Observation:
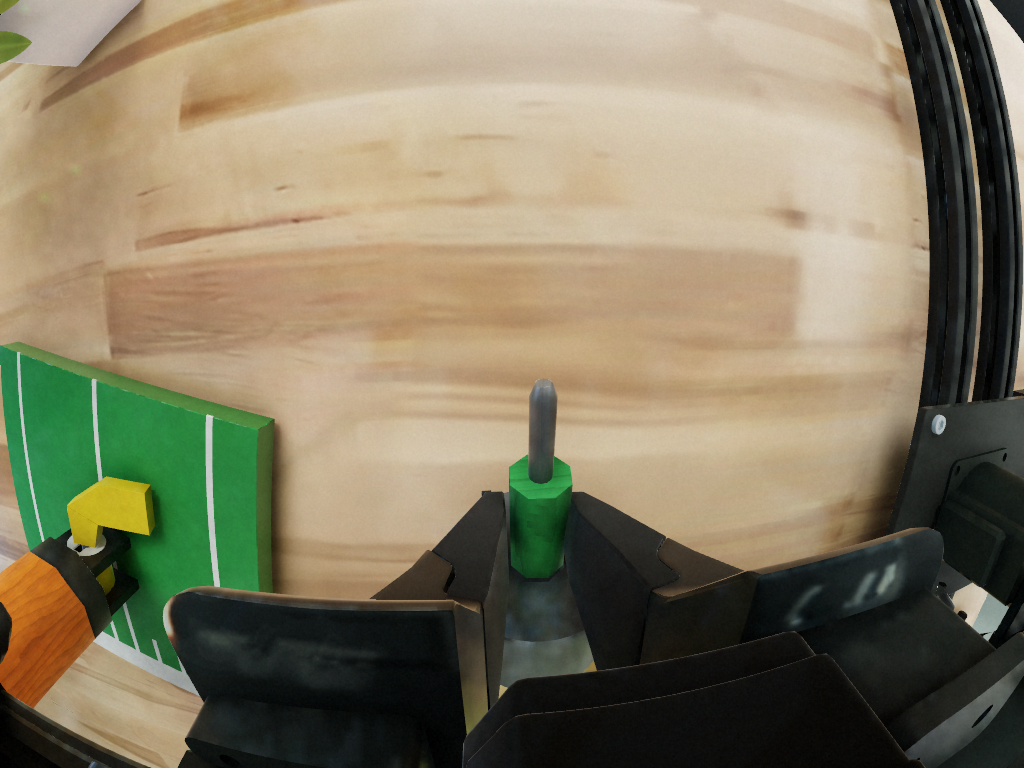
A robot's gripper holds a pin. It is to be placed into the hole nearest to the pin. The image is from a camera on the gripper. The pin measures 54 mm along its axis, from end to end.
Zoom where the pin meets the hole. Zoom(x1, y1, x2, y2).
zoom(410, 400, 630, 620)
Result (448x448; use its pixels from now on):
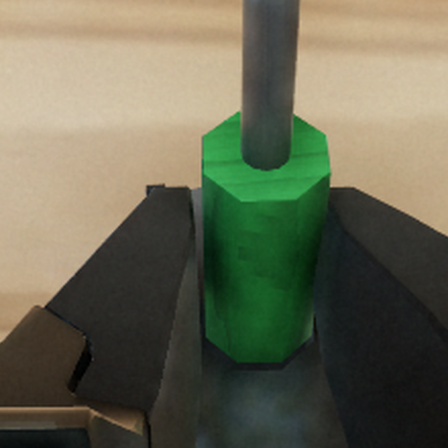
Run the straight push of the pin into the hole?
Yes. It's lined up and straight, so guide it straight in.
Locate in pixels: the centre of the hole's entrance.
(255,321)
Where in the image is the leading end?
(258,320)
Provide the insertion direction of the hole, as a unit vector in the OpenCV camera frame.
[0.01, 0.80, 0.60]
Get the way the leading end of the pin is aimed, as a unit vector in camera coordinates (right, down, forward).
[0.01, 0.82, 0.57]
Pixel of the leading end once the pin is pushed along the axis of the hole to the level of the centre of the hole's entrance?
(257,322)
